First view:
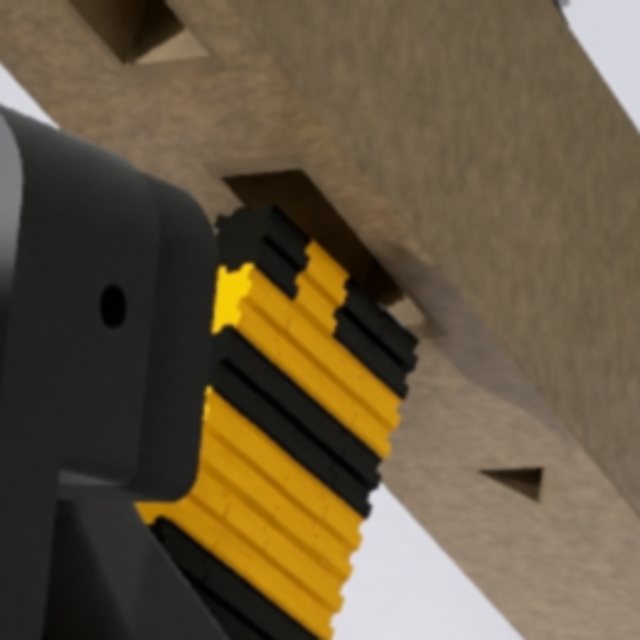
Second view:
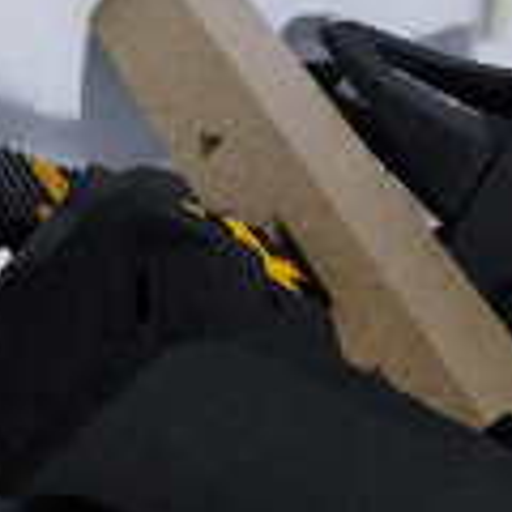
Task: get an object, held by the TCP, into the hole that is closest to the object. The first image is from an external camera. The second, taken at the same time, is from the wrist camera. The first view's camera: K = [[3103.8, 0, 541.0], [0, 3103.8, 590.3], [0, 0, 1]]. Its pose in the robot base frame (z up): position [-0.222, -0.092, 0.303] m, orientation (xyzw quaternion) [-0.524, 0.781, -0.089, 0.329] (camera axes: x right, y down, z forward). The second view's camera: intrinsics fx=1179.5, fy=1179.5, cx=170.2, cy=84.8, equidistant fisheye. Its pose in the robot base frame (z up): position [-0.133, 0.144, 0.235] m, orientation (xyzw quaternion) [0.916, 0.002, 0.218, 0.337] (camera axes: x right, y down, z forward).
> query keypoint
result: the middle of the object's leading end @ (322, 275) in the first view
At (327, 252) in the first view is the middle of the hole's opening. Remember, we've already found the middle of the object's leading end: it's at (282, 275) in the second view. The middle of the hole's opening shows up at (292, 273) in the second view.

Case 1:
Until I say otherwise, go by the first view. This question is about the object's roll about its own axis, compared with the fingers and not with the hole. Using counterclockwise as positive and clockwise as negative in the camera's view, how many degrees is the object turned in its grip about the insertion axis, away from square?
+10°
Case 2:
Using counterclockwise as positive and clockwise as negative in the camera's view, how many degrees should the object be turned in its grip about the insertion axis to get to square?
-10°
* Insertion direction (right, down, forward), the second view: [0.72, 0.25, 0.65]
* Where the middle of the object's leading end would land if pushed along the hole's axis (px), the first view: (330, 249)
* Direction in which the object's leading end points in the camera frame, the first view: [0.25, -0.88, 0.40]
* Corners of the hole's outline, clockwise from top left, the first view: (219, 176), (302, 168), (430, 323), (350, 329)
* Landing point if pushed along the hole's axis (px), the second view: (292, 277)
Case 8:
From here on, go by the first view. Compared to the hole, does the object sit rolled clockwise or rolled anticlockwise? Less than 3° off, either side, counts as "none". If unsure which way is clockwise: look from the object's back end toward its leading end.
Anticlockwise
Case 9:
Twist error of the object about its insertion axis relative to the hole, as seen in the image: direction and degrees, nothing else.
counterclockwise 7°
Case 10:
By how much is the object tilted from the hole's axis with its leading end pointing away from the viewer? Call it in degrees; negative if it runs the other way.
-2
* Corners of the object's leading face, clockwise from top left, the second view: (263, 228), (323, 298), (303, 324), (245, 253)
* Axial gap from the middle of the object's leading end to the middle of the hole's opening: 2.9 mm
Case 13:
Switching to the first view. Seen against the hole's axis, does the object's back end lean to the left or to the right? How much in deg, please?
Left, 1°
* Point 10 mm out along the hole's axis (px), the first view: (300, 343)
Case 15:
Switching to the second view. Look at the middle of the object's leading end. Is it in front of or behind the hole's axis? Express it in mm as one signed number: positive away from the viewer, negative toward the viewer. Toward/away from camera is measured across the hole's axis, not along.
0.0
